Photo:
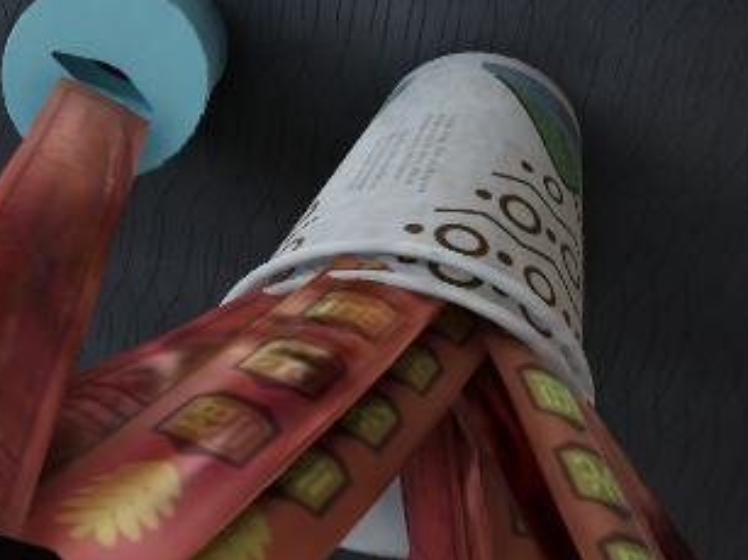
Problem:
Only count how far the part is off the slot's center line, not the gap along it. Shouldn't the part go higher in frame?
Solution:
Yes
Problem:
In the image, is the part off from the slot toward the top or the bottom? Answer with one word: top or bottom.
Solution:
bottom
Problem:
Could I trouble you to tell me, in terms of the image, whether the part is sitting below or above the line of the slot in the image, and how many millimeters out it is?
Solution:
Below, 5 mm
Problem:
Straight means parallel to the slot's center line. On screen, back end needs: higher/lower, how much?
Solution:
Higher, 5°
